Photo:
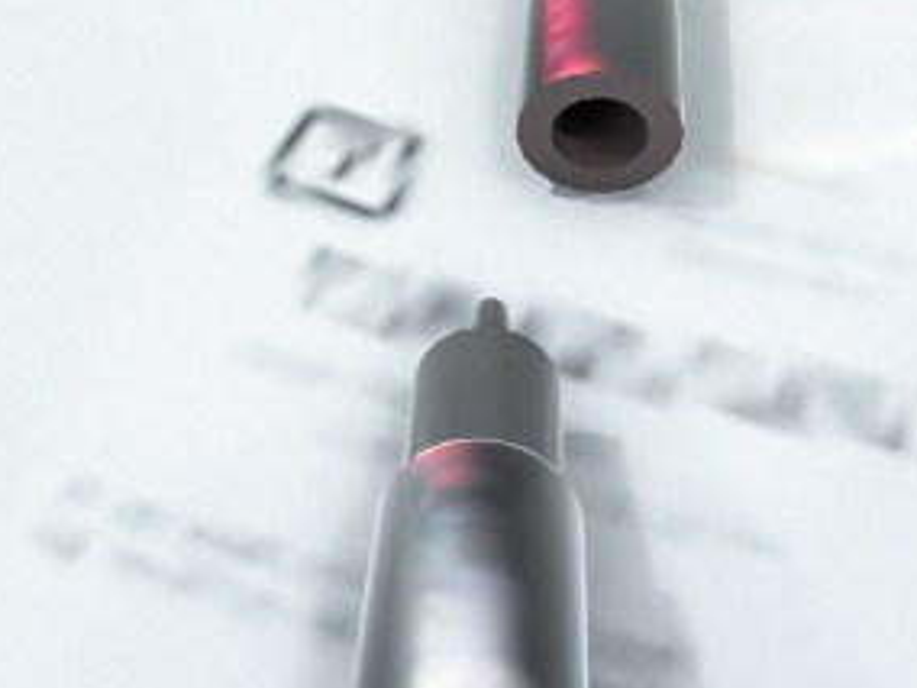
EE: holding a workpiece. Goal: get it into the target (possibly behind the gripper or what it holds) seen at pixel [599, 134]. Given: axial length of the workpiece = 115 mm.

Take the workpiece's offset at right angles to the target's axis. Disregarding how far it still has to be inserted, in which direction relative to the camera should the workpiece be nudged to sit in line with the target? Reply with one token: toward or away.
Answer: toward
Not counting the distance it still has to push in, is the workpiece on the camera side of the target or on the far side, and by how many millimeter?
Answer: On the far side, 4 mm.
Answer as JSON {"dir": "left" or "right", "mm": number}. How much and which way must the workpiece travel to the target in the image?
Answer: {"dir": "right", "mm": 9}
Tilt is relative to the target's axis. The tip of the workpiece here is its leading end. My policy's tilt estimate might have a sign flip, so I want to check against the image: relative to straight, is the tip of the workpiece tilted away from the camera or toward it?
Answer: The tip is tilted away from the camera.
